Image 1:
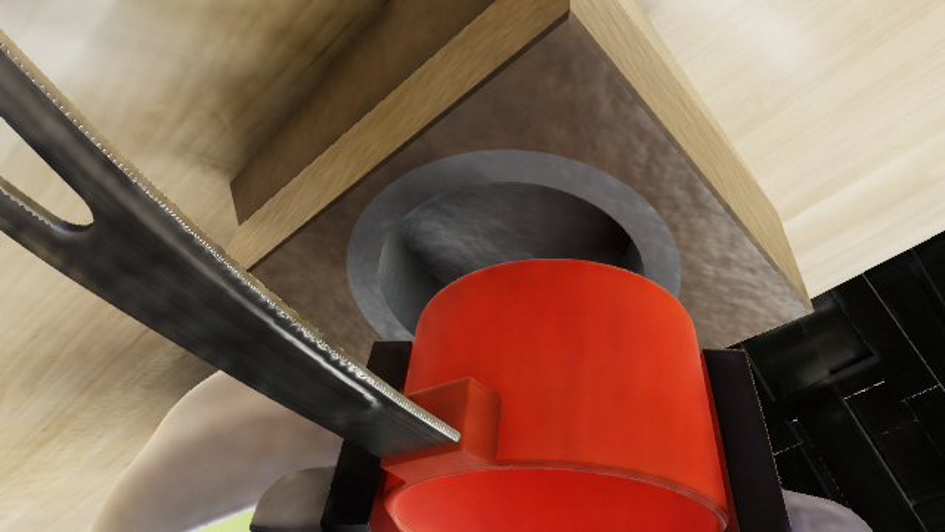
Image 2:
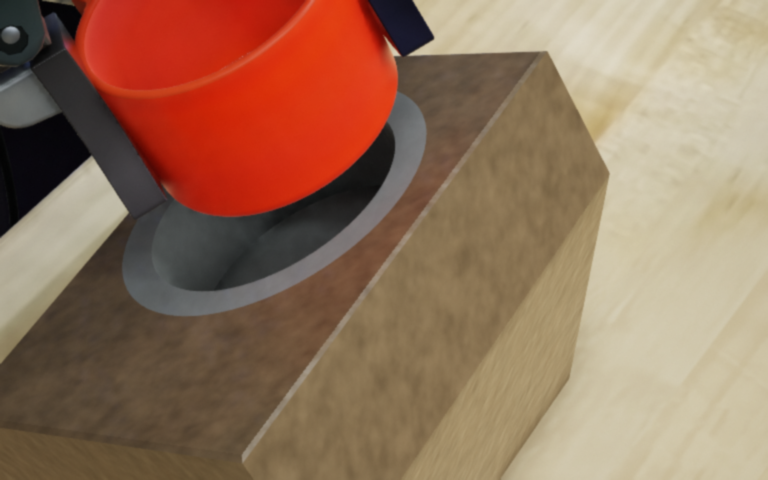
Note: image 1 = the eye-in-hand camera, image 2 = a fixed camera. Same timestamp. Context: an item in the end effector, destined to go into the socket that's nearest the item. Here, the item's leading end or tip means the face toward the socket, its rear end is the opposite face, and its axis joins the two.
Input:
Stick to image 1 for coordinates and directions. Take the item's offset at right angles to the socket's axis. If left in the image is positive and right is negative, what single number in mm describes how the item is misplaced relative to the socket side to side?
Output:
-9 mm
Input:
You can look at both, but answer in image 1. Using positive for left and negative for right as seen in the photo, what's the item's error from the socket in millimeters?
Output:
-9 mm
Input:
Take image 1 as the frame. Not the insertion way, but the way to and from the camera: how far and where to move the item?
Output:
1 mm farther from the camera
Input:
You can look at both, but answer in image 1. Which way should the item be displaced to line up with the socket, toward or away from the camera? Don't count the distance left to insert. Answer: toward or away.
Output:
away
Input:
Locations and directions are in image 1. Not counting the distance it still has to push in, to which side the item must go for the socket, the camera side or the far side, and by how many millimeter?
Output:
To the far side, 1 mm.
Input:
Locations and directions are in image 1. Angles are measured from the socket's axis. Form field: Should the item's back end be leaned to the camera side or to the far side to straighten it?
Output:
The back end should be leaned 8.6° to the camera side.
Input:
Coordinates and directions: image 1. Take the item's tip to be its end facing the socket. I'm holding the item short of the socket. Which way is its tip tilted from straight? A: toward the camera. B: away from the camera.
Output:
A
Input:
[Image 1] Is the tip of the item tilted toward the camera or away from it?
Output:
toward
